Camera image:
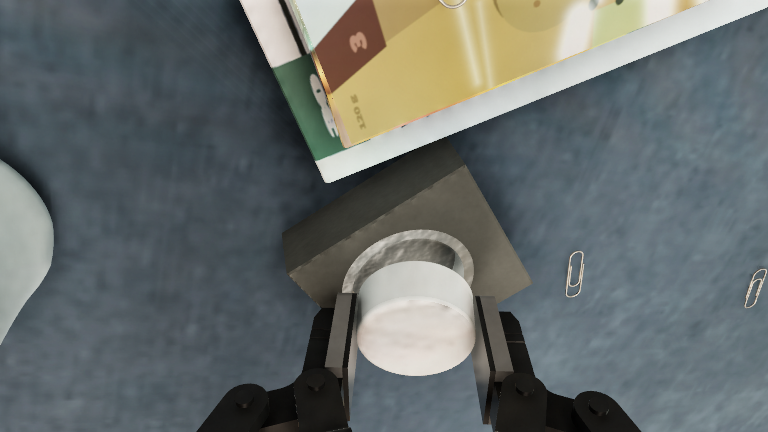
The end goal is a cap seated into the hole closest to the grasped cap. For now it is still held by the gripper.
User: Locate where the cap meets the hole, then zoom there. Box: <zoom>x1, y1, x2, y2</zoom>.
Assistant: <zoom>340, 180, 570, 410</zoom>
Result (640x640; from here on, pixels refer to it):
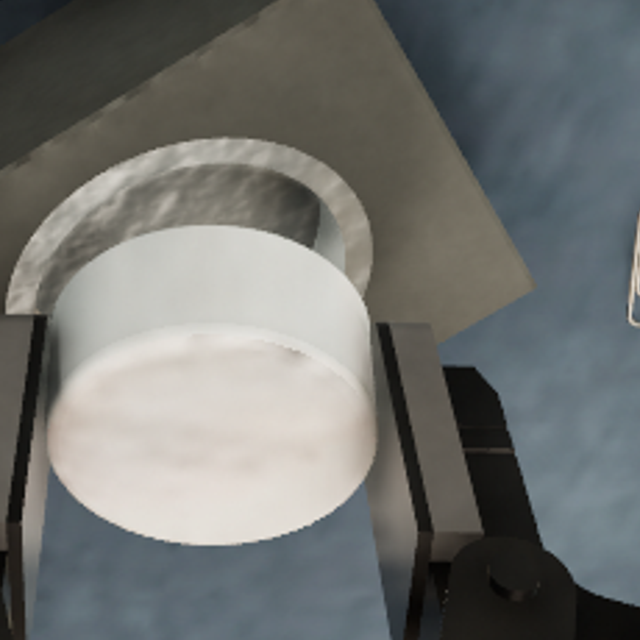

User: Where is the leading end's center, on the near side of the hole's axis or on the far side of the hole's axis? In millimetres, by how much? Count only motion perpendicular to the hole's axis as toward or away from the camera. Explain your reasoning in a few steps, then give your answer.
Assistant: Leading end at (209, 340), hole at (192, 292)
Gap along the axis ≈ 7.3 mm
Pushed straight in, it lands at (194, 302)
Its miss has a component of 9.8 px to the far side
Scale that way ≈ 5.52 px/mm
Offset = 9.8 / 5.52 = 1.8 mm
Answer: far side, 1.8 mm

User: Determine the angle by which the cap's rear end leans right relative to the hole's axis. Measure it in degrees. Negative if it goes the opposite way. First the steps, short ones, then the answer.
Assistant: Leading end at (209, 340)
10 mm back along its center line: (209, 401)
If it were straight, that would be at (230, 396)
The difference has a component of 21.4 px left
At about 8.22 px/mm, that's 21.4 / 8.22 = 2.6 mm
Its rear end leans asin(2.6 / 10) = 15° that way, so its leading end points right
Answer: -15

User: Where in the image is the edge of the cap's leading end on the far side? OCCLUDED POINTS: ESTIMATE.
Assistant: (247, 440)

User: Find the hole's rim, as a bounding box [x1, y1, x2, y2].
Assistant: [34, 163, 344, 407]

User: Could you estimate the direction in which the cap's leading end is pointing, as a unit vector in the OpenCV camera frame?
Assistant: [0.03, -0.62, 0.78]
